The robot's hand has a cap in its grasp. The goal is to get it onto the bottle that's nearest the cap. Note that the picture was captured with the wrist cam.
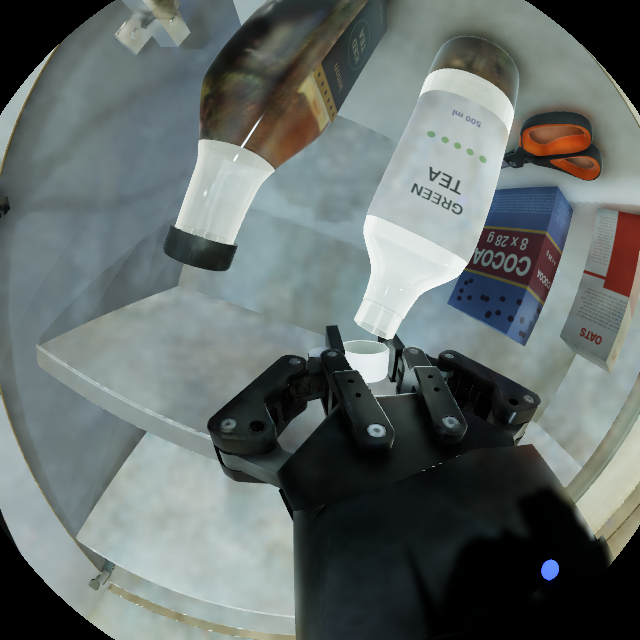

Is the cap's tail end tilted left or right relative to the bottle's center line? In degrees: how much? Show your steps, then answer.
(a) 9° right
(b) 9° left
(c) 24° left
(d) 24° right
Leading end at [364, 347]
10 mm back along its center line: [363, 363]
If it were straight, that would be at [356, 361]
The difference has a component of 6.7 px right
At about 1.66 px/mm, that's 6.7 / 1.66 = 4.0 mm
Its tail end leans asin(4.0 / 10) = 24° that way, so its leading end points left
=> d
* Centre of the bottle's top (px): [373, 329]
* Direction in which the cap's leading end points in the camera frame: [0.00, -0.98, -0.19]
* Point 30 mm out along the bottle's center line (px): [350, 372]
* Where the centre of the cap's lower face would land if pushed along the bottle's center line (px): [373, 329]
